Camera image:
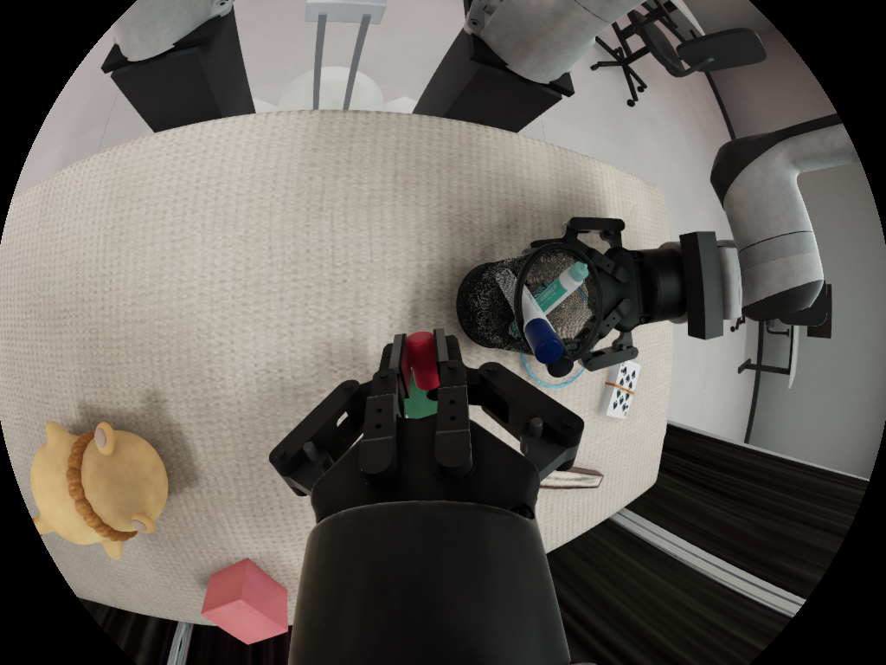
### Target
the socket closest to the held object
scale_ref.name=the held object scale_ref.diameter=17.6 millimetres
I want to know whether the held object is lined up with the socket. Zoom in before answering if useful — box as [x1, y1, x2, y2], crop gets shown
[370, 330, 470, 430]
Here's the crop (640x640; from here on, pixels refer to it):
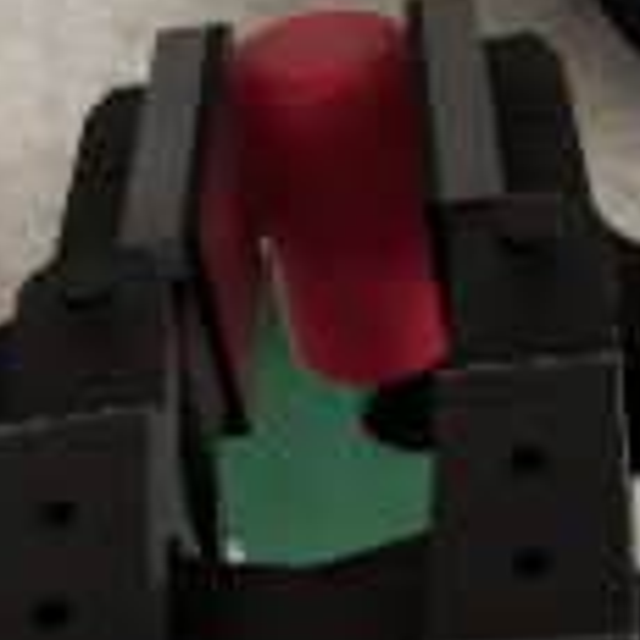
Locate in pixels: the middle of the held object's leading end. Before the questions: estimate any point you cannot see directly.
[378, 341]
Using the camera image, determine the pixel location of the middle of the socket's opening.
[425, 372]
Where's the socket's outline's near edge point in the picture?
[447, 450]
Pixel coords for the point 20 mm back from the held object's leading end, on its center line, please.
[343, 175]
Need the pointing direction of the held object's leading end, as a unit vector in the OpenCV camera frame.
[0.14, 0.89, 0.43]
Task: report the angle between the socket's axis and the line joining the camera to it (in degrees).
20
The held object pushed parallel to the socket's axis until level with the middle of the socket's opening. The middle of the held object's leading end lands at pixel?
[390, 383]
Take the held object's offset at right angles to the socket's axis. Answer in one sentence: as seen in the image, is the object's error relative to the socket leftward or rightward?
Its error is leftward.
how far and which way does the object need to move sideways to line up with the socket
4.0 mm right
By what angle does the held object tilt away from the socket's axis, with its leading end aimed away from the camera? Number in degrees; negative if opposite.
-35
